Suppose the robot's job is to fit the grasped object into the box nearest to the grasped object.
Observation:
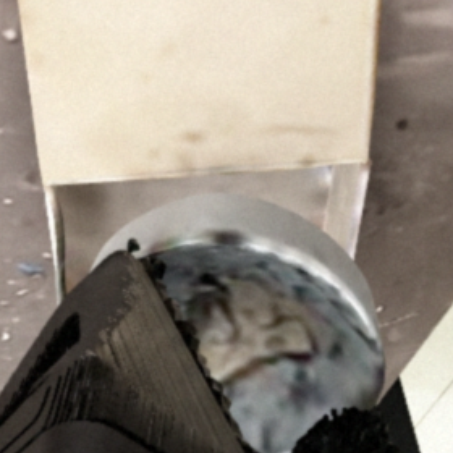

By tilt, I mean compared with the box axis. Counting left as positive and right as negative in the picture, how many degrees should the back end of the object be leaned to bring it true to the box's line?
-12°
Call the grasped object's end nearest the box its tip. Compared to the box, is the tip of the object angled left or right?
Right.
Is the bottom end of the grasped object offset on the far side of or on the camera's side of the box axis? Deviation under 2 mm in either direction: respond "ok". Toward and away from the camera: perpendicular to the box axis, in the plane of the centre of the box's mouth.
Camera's side
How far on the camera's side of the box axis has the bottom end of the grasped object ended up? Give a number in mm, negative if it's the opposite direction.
8.5
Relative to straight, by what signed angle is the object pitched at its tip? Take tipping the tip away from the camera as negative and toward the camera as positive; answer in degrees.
-11°
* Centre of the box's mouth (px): [207, 277]
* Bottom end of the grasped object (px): [236, 313]
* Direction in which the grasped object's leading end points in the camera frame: [0.04, -0.71, 0.71]
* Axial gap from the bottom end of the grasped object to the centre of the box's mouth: 15.8 mm
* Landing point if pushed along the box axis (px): [223, 242]
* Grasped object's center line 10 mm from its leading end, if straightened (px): [245, 362]
